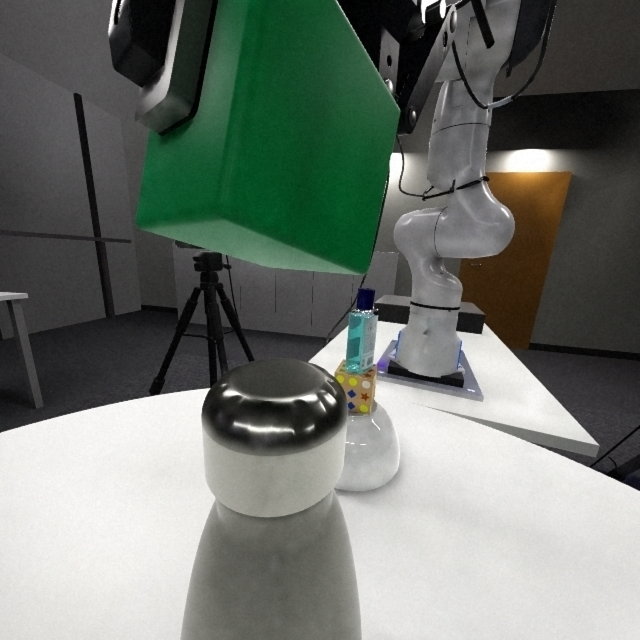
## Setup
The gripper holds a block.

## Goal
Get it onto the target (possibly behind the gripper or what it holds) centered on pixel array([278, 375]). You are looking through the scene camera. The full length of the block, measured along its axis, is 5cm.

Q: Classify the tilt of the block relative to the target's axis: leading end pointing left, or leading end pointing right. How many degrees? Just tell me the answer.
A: Left, 10°
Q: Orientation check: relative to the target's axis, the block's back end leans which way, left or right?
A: Right
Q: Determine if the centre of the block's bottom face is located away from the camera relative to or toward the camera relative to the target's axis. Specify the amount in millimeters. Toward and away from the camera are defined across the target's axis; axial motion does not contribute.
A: Away, 9.3 mm
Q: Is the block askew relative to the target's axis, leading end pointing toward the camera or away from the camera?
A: Toward
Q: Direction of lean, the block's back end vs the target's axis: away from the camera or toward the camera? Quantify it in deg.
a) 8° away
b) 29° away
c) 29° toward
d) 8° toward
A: a
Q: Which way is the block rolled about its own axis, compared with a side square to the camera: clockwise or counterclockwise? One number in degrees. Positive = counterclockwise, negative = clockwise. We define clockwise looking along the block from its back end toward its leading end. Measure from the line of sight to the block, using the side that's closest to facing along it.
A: 34
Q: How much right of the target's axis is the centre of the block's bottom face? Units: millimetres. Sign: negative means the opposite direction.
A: -6.8
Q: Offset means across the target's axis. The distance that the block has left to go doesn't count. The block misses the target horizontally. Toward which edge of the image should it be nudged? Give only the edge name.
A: right
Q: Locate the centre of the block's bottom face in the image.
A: (255, 253)
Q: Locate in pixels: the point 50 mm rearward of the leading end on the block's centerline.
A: (286, 79)
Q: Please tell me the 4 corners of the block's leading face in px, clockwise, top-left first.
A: (133, 227), (220, 214), (369, 276), (268, 268)
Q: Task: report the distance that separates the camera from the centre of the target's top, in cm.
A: 8.1 cm
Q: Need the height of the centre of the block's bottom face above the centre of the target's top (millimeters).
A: 35.0 mm
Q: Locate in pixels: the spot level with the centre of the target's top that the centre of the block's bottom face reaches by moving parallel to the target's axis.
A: (256, 363)
